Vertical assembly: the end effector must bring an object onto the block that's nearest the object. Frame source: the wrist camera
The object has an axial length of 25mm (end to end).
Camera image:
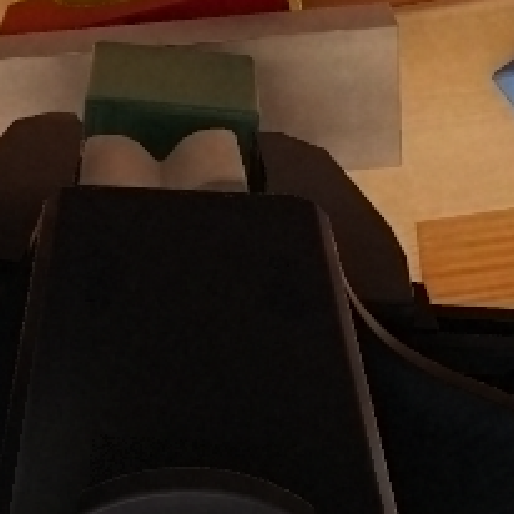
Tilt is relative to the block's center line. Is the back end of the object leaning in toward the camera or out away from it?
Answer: toward

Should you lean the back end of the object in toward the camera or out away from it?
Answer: away

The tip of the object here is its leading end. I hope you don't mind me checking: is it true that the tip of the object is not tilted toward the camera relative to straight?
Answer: Yes

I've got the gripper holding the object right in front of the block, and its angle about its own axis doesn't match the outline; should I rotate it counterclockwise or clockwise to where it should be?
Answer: Rotate it 8° clockwise.

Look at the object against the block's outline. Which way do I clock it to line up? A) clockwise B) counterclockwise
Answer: A

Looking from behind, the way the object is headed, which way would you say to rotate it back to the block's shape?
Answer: Clockwise.
